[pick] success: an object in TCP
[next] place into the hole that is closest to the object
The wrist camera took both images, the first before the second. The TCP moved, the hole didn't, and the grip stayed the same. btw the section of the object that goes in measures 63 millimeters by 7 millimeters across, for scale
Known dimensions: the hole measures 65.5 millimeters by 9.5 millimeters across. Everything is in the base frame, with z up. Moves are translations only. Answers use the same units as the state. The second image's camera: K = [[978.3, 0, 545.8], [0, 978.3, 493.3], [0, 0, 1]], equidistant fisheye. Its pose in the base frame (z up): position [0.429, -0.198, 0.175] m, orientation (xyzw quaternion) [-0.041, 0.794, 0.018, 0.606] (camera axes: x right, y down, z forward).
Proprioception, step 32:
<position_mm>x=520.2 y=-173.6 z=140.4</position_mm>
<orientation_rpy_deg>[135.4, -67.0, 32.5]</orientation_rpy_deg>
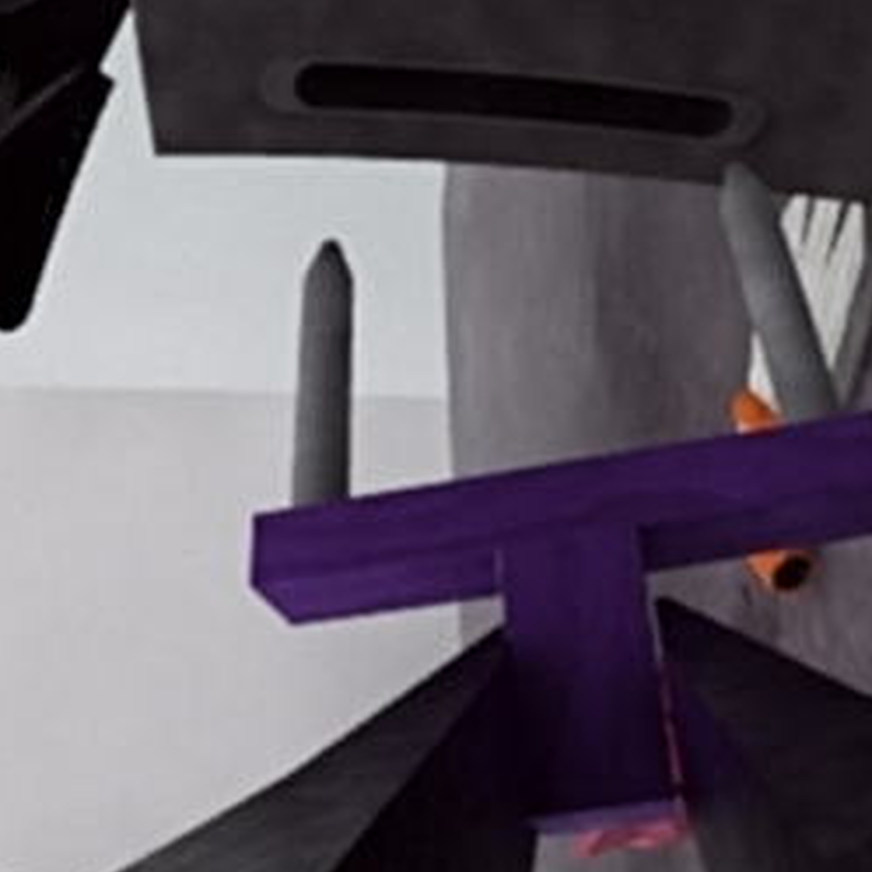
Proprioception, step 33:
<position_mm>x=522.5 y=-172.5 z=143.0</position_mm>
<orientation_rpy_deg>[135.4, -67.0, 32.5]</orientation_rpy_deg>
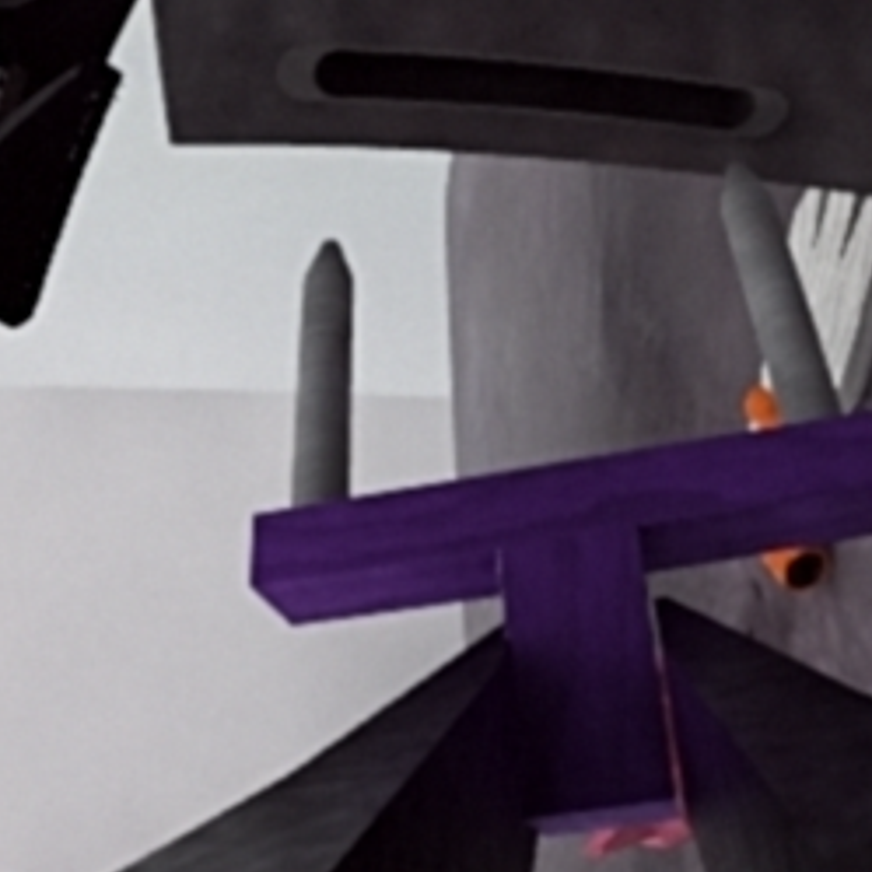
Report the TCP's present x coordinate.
522.5
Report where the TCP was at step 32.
x=520.2 y=-173.6 z=140.4
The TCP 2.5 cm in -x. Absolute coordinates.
x=497.5 y=-172.5 z=143.0
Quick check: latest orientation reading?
[135.4, -67.0, 32.5]
